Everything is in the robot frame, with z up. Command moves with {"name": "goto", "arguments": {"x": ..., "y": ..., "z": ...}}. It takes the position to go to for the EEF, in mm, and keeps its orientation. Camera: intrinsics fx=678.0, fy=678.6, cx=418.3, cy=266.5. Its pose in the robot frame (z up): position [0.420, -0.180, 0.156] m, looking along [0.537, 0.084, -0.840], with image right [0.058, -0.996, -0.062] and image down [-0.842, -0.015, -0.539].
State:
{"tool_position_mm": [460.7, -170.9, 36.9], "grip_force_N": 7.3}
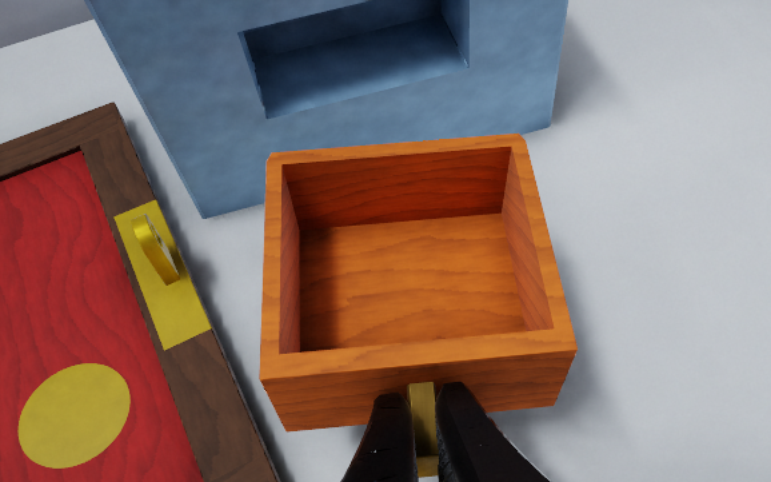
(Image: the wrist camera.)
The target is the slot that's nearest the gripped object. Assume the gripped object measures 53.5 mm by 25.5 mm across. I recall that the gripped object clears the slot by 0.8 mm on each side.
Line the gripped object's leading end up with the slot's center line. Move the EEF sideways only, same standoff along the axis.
{"name": "goto", "arguments": {"x": 461.4, "y": -172.8, "z": 42.6}}
